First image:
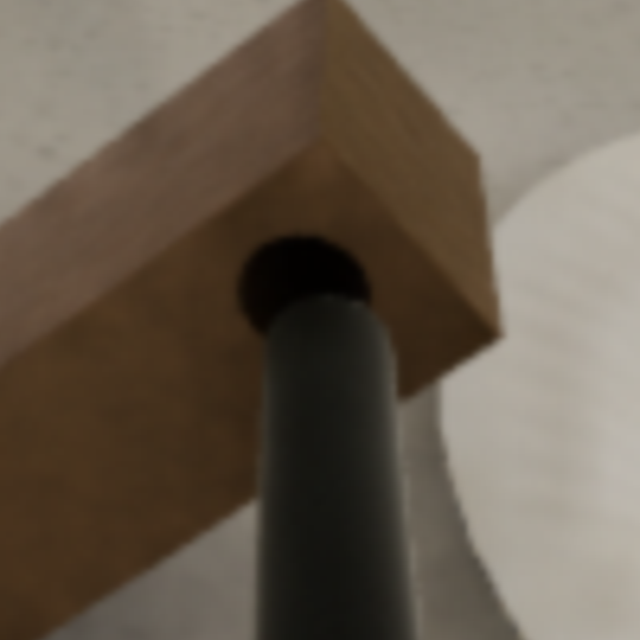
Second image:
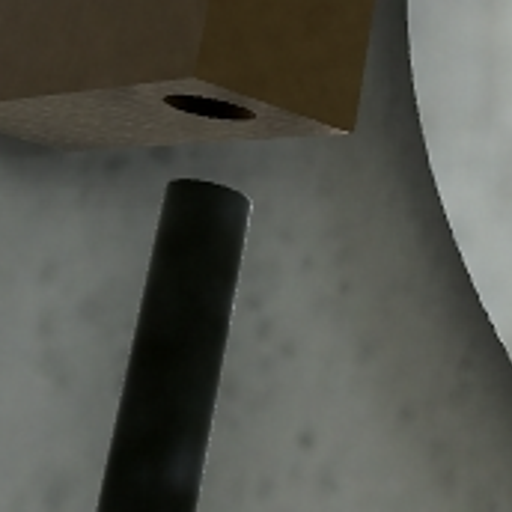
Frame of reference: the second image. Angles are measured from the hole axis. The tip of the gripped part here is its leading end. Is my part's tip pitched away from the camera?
Yes.
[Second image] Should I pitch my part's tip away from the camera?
No.
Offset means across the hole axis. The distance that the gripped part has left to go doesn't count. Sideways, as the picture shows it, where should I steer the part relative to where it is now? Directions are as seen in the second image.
Further left
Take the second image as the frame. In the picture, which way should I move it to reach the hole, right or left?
left
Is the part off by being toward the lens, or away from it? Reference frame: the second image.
Toward the lens, 1 mm.
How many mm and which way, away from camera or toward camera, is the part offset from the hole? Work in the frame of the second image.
1 mm toward the camera.
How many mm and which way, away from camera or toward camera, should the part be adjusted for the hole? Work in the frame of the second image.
1 mm away from the camera.
